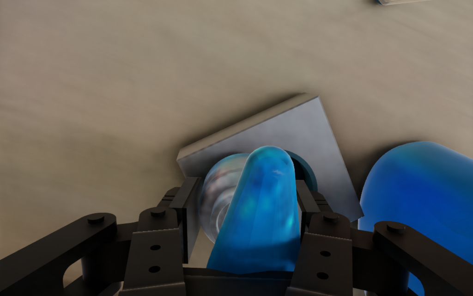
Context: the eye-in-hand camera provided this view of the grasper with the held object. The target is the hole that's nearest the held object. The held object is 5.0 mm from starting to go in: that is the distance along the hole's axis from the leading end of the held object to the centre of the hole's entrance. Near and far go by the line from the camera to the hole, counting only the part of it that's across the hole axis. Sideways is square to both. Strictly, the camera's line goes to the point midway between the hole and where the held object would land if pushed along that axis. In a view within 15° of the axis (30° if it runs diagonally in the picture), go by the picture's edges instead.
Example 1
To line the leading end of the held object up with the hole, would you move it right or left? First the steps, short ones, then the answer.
Leading end at [244, 193], hole at [272, 193]
Gap along the axis ≈ 5.0 mm
Pushed straight in, it lands at [243, 190]
Its miss has a component of 25.0 px left
Scale that way ≈ 2.02 px/mm
Offset = 25.0 / 2.02 = 12.4 mm
=> right
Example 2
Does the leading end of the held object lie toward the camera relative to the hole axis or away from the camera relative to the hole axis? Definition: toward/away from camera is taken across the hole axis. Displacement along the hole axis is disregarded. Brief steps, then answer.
Leading end at [244, 193], hole at [272, 193]
Gap along the axis ≈ 5.0 mm
Pushed straight in, it lands at [243, 190]
Its miss has a component of 15.3 px toward the camera
Scale that way ≈ 1.9 px/mm
Offset = 15.3 / 1.9 = 8.1 mm
=> toward
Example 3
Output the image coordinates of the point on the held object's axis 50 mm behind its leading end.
[242, 250]
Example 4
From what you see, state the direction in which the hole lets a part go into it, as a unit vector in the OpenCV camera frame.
[-0.09, -0.22, 0.97]
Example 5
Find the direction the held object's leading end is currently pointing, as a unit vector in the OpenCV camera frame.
[0.04, -0.24, 0.97]
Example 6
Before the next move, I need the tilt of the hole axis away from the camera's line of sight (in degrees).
23 deg
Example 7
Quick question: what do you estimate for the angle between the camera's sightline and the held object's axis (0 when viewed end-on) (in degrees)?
22 deg
